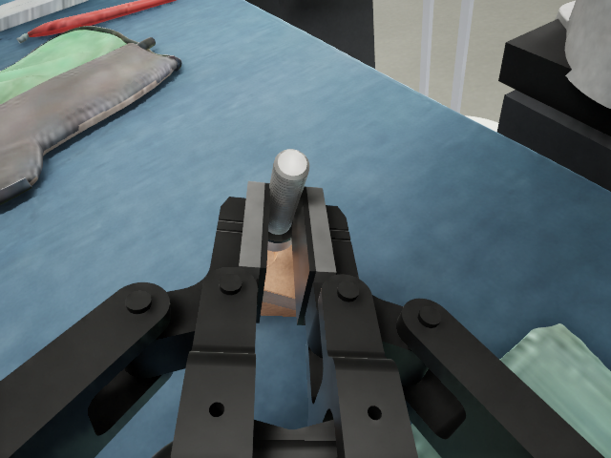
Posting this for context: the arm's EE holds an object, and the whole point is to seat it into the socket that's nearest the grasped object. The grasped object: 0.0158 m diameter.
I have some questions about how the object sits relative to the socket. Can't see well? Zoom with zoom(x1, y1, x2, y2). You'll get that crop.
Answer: zoom(190, 130, 360, 300)
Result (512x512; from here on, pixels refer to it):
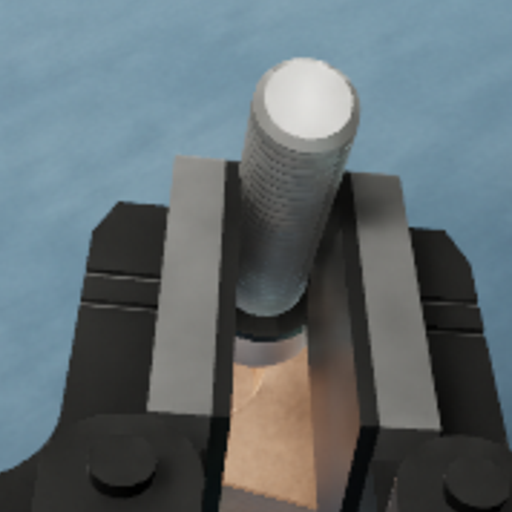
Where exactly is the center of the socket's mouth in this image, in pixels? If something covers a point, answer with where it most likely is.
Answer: (204, 358)
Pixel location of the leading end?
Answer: (255, 308)
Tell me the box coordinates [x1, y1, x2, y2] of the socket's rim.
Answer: [141, 300, 265, 418]
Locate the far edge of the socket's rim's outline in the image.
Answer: (225, 304)
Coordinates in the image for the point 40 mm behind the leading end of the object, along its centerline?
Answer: (295, 151)
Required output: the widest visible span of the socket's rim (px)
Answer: 125 px
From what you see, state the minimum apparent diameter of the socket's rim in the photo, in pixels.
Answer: 117 px
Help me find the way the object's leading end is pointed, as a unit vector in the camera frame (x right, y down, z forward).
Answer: [-0.16, 0.38, 0.91]
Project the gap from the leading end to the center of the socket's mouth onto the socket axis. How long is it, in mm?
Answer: 21 mm
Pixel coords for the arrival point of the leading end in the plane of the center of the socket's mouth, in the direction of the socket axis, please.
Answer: (232, 363)
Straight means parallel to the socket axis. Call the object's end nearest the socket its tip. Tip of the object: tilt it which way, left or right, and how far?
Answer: 3.2° to the left
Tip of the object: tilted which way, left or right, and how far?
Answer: 3.2° to the right
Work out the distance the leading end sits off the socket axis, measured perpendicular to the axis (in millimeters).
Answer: 4 mm
